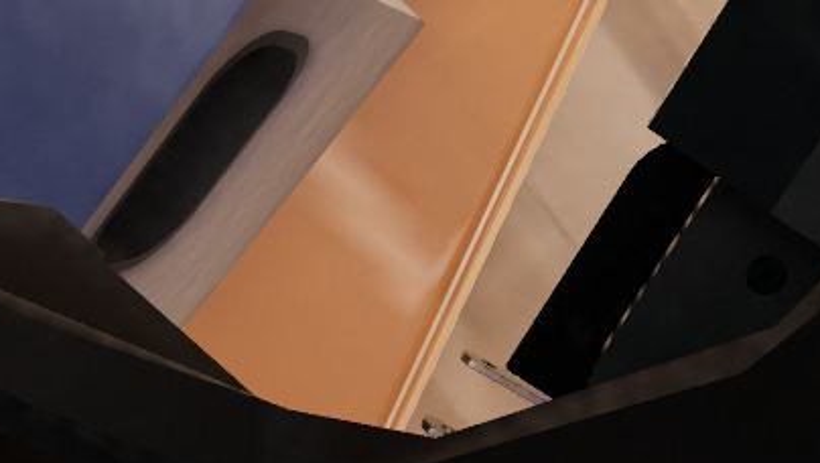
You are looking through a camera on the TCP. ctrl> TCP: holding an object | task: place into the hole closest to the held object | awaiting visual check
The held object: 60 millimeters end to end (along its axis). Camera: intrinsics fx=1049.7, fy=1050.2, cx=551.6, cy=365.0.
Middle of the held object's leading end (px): [442, 387]
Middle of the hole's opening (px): [198, 157]
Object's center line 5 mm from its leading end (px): [469, 402]
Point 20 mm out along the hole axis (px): [294, 241]
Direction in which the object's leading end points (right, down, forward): [-0.85, -0.49, -0.20]
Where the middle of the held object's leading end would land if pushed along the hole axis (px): [187, 164]
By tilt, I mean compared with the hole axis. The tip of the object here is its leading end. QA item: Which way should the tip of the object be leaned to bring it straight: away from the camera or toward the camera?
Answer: The tip should be leaned 6.3° away from the camera.
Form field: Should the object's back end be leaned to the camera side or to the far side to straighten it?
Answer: The back end should be leaned 6.3° to the camera side.
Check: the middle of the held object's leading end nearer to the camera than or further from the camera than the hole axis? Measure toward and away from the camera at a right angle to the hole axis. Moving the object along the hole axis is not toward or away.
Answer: Nearer
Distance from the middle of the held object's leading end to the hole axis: 2.6 mm
